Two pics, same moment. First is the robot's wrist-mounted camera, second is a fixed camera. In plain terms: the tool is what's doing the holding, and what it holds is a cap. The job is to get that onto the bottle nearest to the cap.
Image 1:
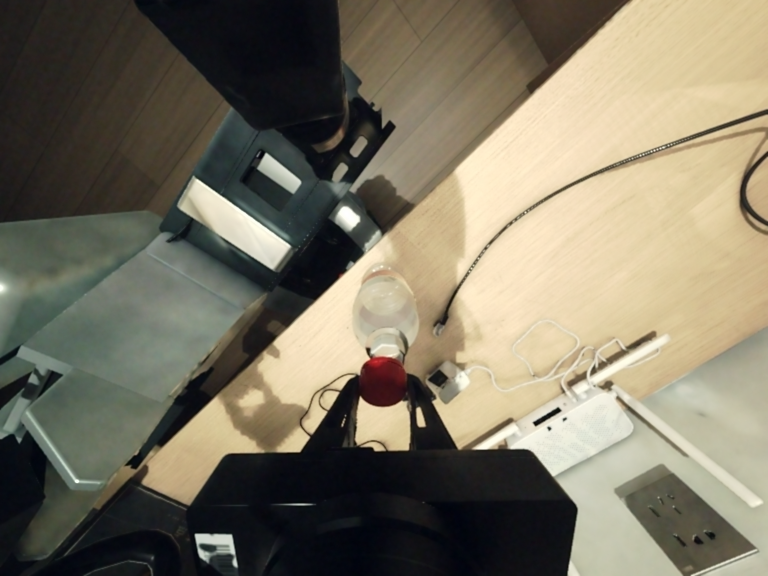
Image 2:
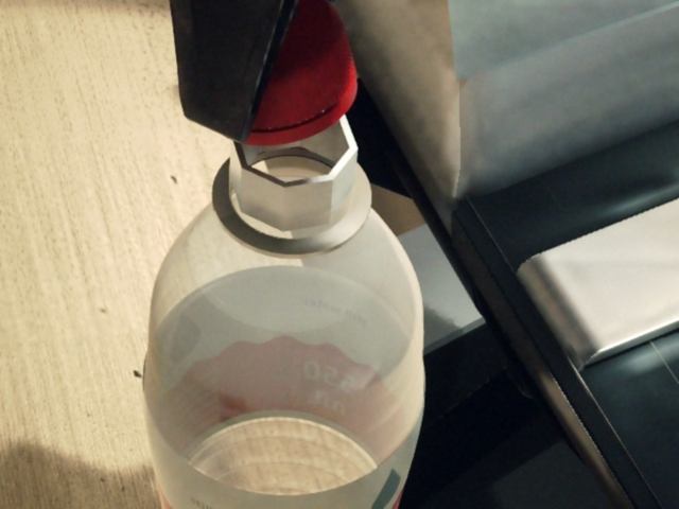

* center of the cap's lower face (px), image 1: [382, 372]
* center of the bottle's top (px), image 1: [387, 359]
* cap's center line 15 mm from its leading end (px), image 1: [382, 392]
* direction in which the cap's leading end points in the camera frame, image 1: [-0.01, -0.52, 0.85]
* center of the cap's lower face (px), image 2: [281, 95]
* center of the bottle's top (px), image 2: [293, 140]
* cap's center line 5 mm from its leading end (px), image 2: [276, 76]
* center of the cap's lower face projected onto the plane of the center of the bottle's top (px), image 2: [280, 121]
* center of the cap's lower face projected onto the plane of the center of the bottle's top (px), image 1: [382, 365]

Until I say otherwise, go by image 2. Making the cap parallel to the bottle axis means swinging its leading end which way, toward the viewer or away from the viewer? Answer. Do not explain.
away

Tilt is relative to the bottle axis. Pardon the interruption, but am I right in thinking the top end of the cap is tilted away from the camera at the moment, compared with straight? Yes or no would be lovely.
Yes

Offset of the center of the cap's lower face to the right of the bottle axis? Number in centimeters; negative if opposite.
-0.27

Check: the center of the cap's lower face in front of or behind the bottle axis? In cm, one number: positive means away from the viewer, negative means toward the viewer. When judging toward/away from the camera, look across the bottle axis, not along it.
0.52

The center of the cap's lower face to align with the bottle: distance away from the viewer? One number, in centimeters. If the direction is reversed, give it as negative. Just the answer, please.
-0.52

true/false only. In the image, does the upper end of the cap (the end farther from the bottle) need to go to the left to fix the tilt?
false

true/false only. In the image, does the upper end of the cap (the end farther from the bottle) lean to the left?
true

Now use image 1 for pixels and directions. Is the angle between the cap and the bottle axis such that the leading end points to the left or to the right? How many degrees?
right, 1 degree
